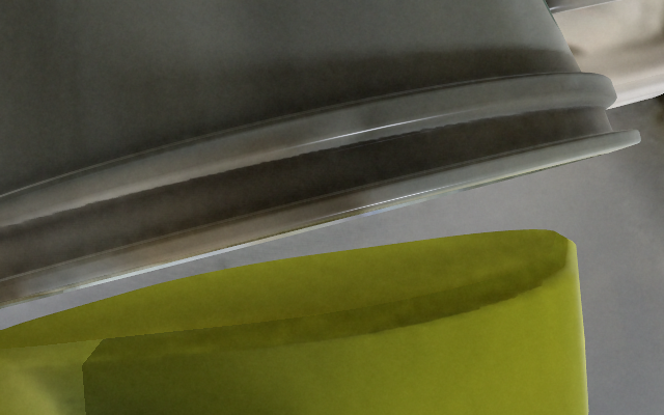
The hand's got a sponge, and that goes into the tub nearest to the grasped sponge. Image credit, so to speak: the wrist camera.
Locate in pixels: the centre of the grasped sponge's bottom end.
(288, 276)
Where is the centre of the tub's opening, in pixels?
(281, 233)
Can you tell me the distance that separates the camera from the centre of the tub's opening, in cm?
12.3 cm
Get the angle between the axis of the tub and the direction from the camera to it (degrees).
89°
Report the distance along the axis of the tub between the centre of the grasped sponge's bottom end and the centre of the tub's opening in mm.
7 mm
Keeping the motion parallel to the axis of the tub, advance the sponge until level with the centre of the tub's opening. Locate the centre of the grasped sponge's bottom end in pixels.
(276, 232)
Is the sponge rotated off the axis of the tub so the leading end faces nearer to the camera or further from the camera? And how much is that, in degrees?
Nearer, 2°
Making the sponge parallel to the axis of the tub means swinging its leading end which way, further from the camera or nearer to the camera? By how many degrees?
Further, 2°
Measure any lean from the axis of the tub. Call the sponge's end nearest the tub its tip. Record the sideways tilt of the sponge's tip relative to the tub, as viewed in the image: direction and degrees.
Right, 5°
